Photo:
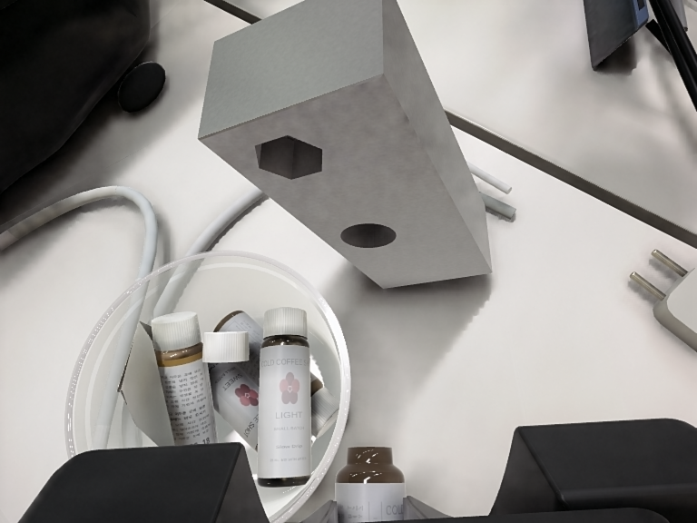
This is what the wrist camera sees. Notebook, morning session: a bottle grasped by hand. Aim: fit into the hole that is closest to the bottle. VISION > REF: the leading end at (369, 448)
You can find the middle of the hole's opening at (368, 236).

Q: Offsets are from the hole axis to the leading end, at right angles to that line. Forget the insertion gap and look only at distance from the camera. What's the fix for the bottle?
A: Move it away from the camera.
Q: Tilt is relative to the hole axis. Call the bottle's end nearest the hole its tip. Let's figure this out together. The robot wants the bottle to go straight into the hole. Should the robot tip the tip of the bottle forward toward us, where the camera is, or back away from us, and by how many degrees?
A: Forward toward us, 2 degrees.
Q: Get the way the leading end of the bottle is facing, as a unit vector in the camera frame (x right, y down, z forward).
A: [0.00, -0.91, 0.42]
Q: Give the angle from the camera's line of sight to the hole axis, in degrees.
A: 64°
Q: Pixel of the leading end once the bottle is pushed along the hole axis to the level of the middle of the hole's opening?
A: (368, 226)
